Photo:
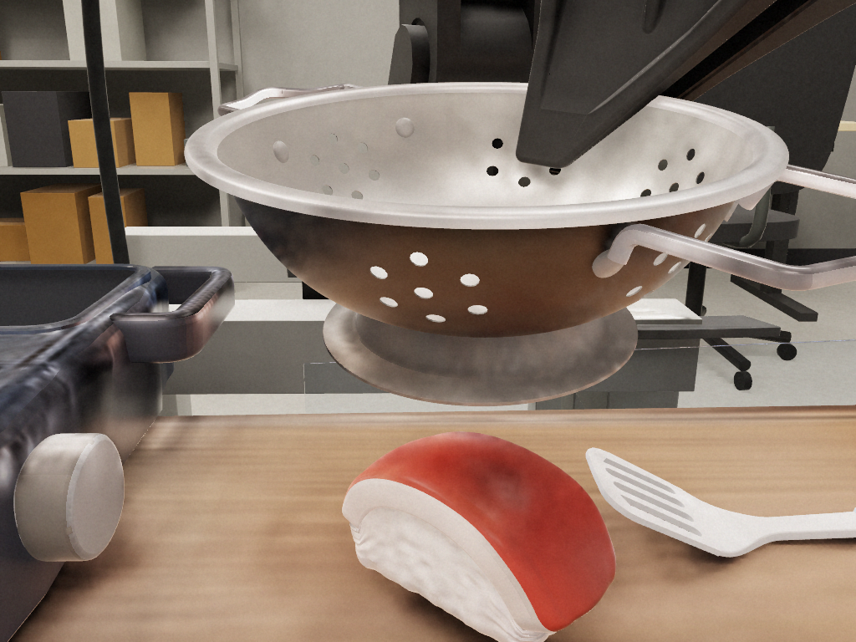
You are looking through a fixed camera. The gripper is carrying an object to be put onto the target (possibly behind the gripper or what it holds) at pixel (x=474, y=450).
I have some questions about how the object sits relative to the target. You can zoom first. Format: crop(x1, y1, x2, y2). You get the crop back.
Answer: crop(310, 80, 840, 610)
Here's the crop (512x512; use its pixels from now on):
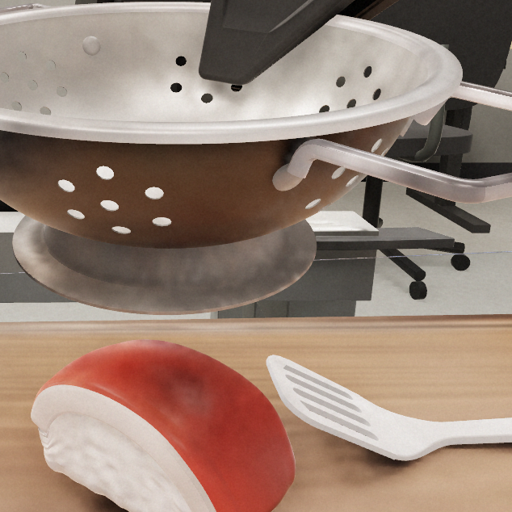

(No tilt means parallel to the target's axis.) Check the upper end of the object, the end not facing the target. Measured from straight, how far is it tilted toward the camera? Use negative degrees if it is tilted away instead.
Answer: 9°

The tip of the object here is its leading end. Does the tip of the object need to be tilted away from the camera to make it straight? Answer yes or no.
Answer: no

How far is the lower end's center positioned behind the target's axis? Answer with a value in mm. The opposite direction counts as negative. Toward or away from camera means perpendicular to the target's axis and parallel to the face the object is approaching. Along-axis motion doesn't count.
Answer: -2.4

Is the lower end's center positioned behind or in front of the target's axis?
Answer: In front

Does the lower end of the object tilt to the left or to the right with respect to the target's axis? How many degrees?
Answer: 0°

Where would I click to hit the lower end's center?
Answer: (162, 235)

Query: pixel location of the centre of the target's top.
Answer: (158, 357)

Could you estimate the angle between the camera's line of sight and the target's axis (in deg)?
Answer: 63

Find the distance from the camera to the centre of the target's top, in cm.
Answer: 16.0 cm

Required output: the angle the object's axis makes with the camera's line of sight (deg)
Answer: 64

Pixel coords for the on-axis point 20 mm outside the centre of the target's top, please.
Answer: (160, 271)

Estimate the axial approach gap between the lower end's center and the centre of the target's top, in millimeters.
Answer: 28.4

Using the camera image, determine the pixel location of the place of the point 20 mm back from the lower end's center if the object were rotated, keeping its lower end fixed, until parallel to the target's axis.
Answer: (164, 137)

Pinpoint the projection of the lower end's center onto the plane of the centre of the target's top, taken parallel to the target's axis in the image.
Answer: (159, 362)
